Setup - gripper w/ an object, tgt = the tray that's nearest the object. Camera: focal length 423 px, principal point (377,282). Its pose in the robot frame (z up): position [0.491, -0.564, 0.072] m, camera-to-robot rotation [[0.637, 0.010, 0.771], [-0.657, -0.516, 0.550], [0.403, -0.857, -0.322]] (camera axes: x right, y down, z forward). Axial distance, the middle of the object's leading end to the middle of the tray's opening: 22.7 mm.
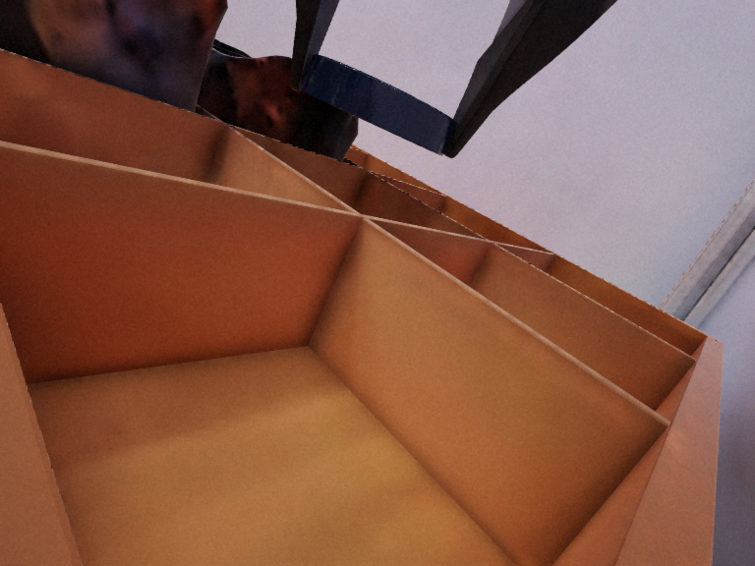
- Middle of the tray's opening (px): (366,185)
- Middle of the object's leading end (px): (373,124)
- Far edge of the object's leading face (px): (375,124)
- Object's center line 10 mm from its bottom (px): (383,100)
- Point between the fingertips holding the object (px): (377,116)
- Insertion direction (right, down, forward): [-0.40, 0.86, 0.32]
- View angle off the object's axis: 89.5°
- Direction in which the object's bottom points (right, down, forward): [-0.40, 0.86, 0.33]
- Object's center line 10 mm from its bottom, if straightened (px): (383,100)
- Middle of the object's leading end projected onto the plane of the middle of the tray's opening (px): (352,174)
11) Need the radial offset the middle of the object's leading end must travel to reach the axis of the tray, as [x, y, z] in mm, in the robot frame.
[-5.5, -14.8, 0.0]
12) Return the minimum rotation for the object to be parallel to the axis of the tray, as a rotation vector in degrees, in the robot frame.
[0, 0, 0]
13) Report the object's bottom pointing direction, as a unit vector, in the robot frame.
[0.01, 0.00, -1.00]
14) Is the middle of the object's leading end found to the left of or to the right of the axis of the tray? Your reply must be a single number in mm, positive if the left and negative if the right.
7.0
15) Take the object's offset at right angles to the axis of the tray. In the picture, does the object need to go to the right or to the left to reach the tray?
It needs to go to the right.
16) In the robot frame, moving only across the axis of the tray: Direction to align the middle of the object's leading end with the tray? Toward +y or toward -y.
-y
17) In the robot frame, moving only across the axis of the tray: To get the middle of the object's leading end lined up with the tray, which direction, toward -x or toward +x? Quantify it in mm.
-x, 5.5 mm
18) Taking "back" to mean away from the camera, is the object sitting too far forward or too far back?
too far back
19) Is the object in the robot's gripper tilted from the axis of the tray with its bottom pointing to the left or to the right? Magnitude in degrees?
Right, 0.1°
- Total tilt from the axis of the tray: 0.3°
